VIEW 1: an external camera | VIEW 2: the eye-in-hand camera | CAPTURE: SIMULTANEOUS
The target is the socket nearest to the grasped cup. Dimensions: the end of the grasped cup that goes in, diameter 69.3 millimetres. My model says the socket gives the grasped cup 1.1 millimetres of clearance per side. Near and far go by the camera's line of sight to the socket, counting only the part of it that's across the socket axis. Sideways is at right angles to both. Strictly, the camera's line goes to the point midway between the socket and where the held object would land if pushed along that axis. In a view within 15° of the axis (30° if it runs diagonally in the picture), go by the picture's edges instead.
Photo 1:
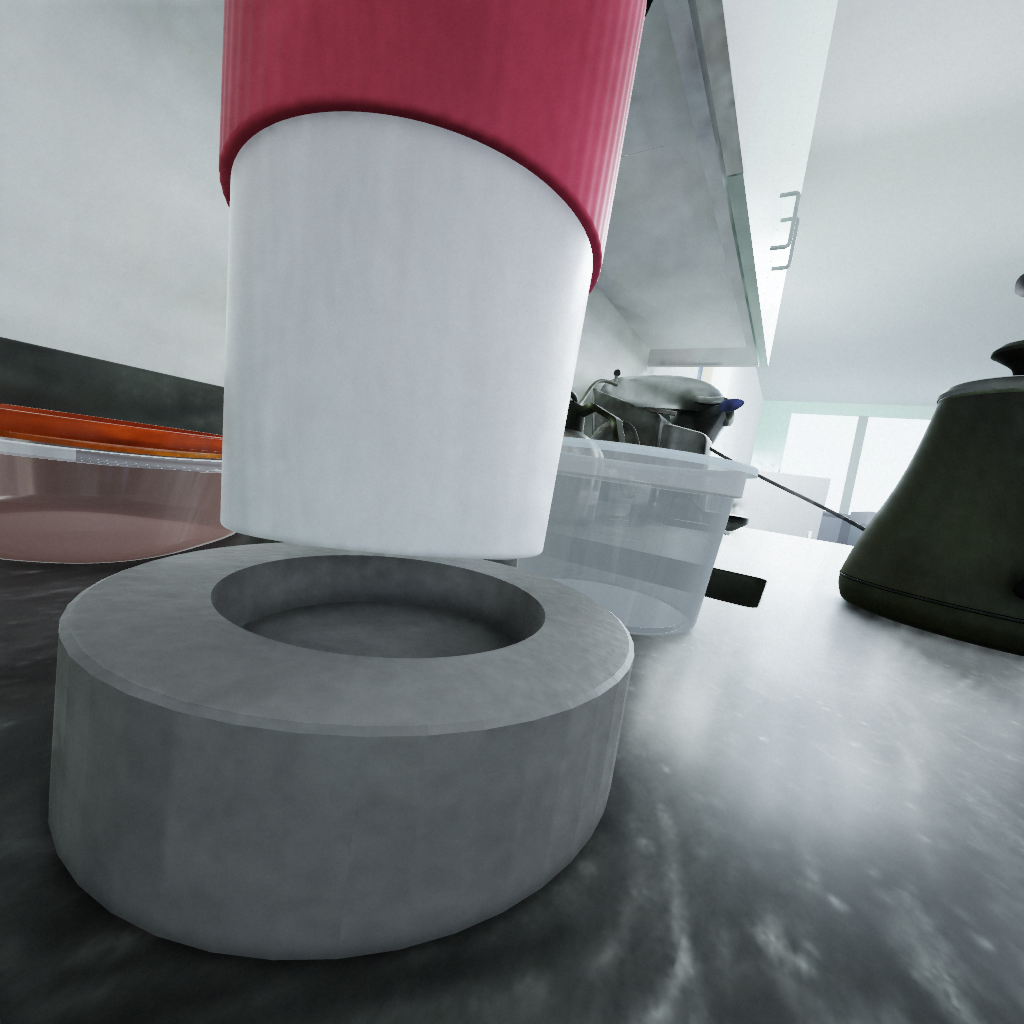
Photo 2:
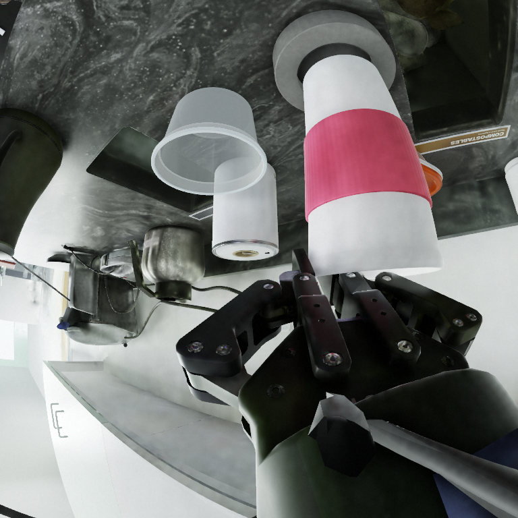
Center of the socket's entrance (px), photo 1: x=394, y=591
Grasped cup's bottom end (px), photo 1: x=395, y=537
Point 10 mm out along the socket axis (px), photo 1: x=399, y=549
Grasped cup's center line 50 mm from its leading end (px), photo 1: x=419, y=320
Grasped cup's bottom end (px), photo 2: x=342, y=83
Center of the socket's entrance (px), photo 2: x=337, y=75
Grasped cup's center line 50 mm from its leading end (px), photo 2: x=353, y=127
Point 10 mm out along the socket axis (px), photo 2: x=339, y=82
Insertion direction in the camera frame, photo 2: [-0.02, -0.97, 0.24]
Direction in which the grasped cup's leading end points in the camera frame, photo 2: [-0.02, -0.99, 0.15]
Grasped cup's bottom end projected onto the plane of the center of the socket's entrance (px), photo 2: x=339, y=74
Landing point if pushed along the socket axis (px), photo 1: x=388, y=592

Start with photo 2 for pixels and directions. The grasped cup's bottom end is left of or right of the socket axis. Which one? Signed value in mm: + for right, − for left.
2

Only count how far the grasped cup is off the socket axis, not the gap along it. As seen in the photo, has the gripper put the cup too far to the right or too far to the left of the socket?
It has put it too far to the right.

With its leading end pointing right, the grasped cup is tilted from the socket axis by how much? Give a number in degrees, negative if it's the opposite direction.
3

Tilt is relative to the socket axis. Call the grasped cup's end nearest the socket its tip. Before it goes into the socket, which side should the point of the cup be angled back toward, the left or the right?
It should be angled back toward the left.

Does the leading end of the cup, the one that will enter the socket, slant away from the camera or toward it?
toward

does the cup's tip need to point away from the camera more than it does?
yes
